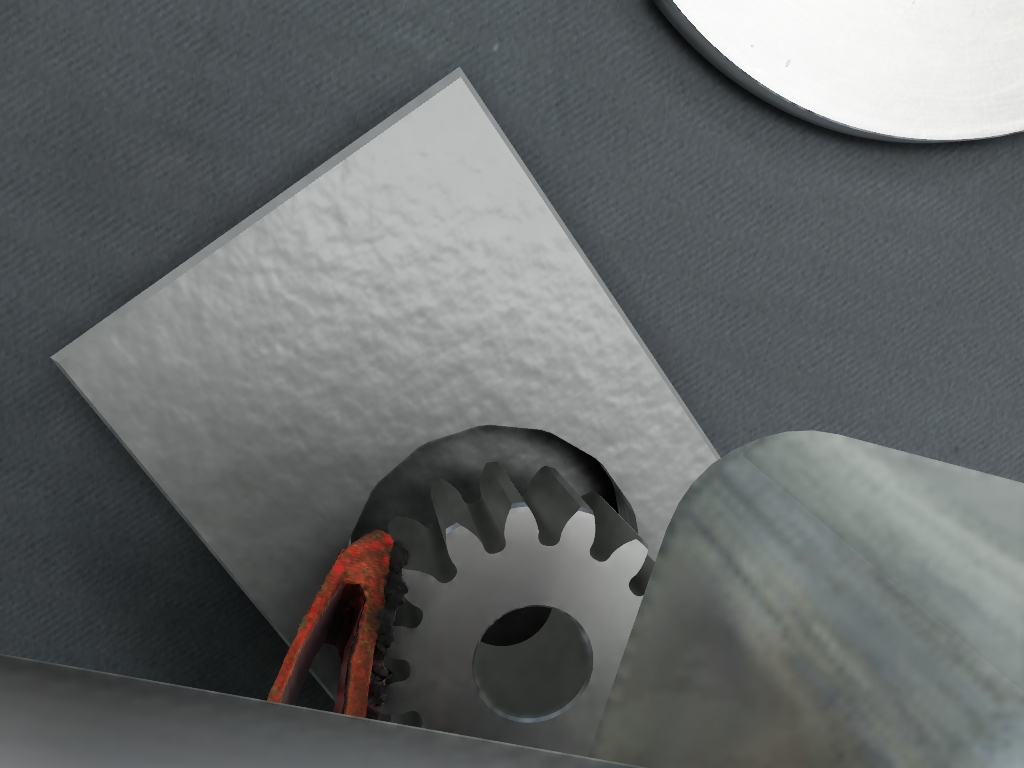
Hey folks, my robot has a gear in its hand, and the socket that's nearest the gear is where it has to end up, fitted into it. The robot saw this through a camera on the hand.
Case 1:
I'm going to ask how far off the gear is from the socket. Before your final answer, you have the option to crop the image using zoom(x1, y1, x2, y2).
zoom(270, 238, 800, 768)
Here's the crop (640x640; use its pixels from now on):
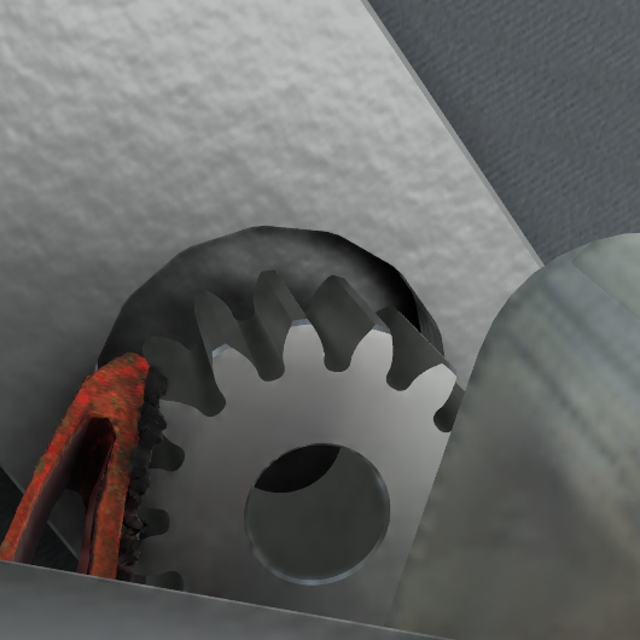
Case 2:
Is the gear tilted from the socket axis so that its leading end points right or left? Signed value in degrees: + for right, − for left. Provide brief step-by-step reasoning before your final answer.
Leading end at (283, 434)
20 mm back along its center line: (309, 495)
If it were straight, that would be at (303, 503)
The difference has a component of 7.9 px right
At about 9.1 px/mm, that's 7.9 / 9.1 = 0.9 mm
Its rear end leans asin(0.9 / 20) = 3° that way, so its leading end points left
=> -3
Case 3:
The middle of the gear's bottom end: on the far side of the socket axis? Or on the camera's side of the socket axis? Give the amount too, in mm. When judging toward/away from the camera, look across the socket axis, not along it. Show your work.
Leading end at (283, 434), socket at (273, 401)
Gap along the axis ≈ 3.8 mm
Pushed straight in, it lands at (279, 422)
Its miss has a component of 22.1 px away from the camera
Scale that way ≈ 7.33 px/mm
Offset = 22.1 / 7.33 = 3.0 mm
=> Far side, 3.0 mm
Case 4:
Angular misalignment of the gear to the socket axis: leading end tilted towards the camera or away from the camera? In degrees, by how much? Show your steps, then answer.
Leading end at (283, 434)
20 mm back along its center line: (309, 495)
If it were straight, that would be at (303, 503)
The difference has a component of 5.5 px towards the camera
At about 8.41 px/mm, that's 5.5 / 8.41 = 0.7 mm
Its rear end leans asin(0.7 / 20) = 2° that way, so its leading end points away from the camera
=> Away, 2°
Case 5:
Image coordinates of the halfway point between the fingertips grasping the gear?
(310, 442)
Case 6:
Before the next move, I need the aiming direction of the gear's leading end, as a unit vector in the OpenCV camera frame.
[-0.15, -0.14, 0.98]
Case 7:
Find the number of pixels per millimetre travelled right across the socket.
7.8
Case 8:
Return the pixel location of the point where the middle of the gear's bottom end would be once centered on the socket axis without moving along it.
(277, 412)
